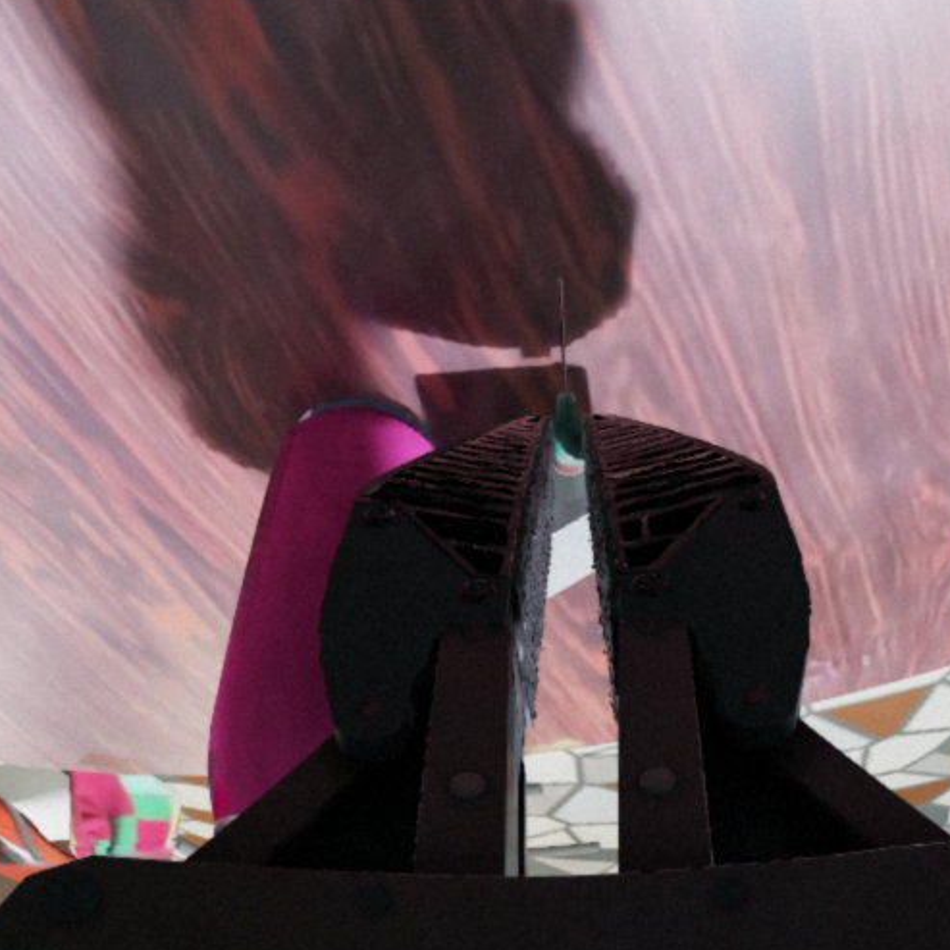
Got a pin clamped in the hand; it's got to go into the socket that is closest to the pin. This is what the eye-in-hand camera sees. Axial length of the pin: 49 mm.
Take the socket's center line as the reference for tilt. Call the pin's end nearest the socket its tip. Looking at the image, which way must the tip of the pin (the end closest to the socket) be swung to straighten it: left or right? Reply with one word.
right
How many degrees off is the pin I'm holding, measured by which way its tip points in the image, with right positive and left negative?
-2°
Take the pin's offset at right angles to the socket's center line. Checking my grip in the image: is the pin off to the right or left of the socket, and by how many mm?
Right, 1 mm
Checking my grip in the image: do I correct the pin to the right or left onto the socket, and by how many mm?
Left, 1 mm
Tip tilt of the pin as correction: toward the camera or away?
As correction, the tip should be tilted 12° away from the camera.
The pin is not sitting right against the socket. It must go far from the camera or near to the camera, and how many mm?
Near to the camera, by 3 mm.
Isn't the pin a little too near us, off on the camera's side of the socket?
No
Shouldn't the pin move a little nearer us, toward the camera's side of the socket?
Yes
